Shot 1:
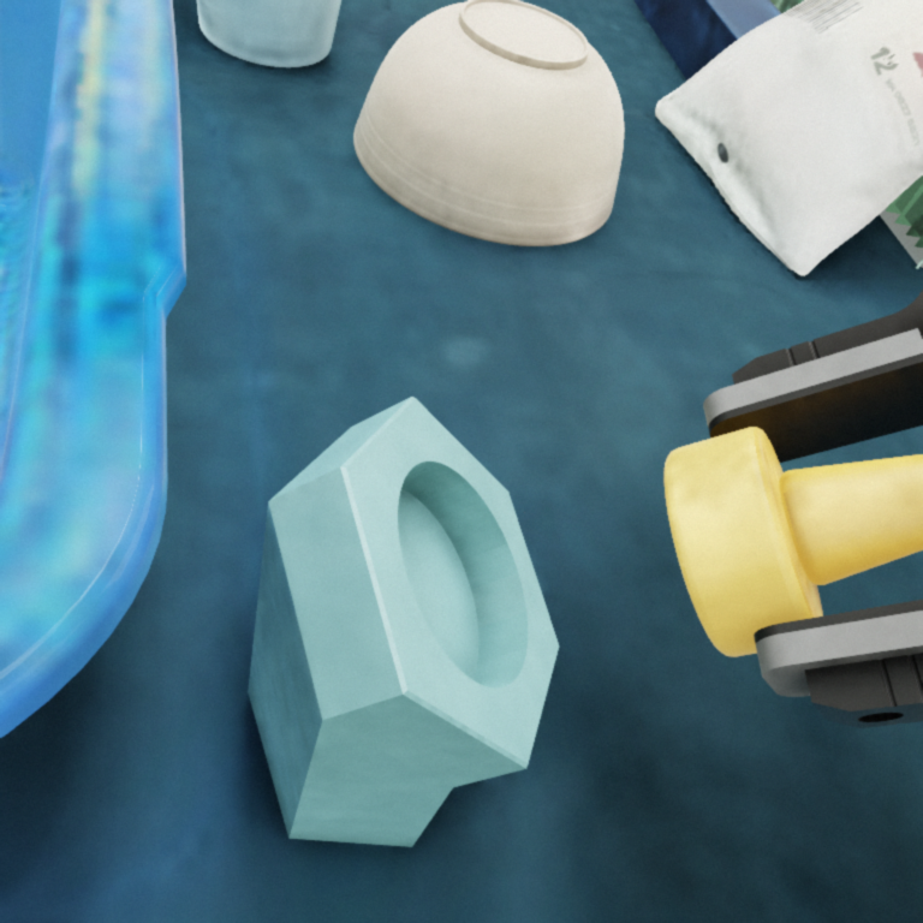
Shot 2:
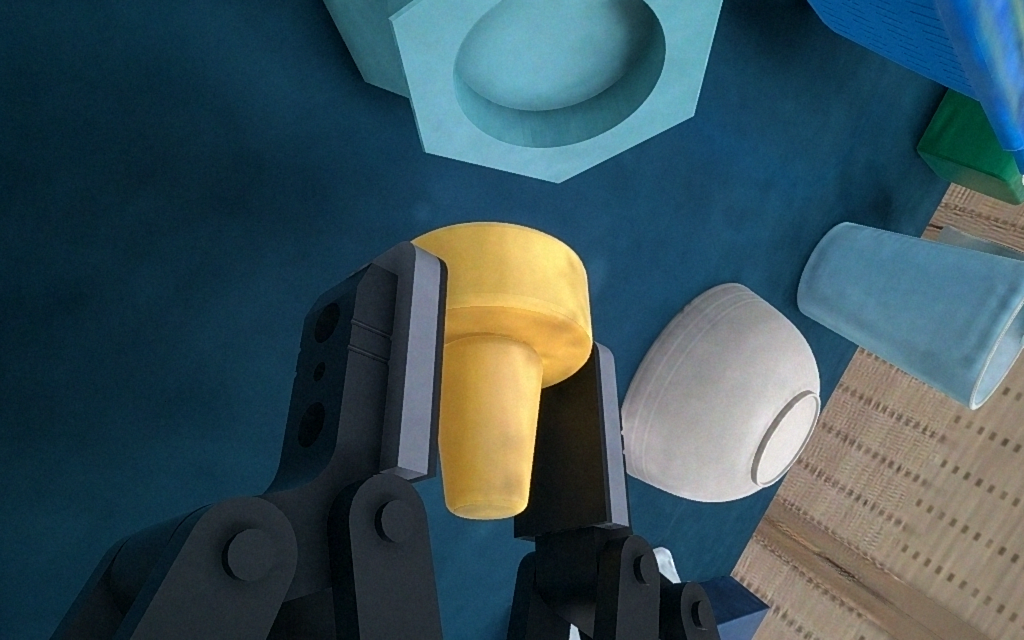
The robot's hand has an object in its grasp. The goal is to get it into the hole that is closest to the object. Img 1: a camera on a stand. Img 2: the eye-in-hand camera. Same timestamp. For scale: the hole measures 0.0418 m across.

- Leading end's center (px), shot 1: (697, 552)
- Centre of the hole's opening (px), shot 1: (468, 570)
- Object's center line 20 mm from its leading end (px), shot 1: (810, 525)
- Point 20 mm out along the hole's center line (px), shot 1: (568, 531)
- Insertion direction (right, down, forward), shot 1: [-0.83, 0.38, 0.41]
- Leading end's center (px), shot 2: (486, 278)
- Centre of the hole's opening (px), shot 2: (559, 74)
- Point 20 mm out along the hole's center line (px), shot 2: (575, 153)
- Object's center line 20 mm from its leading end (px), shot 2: (486, 372)
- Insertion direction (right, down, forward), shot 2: [-0.12, -0.88, 0.45]
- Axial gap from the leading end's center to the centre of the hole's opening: 34.1 mm
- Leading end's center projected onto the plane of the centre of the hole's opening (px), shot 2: (470, 144)
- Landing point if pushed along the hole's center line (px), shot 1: (536, 608)
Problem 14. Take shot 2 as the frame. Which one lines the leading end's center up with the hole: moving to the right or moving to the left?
Right
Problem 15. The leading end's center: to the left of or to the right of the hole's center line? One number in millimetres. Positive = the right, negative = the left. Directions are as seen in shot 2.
-20.4
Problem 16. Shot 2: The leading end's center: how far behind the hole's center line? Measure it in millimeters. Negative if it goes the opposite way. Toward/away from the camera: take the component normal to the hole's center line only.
15.4
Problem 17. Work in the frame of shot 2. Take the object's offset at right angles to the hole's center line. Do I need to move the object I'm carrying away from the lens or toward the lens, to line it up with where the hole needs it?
I need to move it toward the lens.
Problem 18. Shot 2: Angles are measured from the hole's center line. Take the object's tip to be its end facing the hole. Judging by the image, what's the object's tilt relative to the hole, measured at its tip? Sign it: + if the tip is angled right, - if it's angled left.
5.5°
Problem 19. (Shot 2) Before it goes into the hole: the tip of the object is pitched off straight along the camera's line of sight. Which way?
Away from the lens
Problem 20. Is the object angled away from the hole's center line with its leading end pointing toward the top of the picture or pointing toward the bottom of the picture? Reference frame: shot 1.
Up
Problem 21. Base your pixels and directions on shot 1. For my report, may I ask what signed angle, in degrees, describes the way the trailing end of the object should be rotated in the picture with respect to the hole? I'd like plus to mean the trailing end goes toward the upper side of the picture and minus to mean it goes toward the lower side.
+6.1°
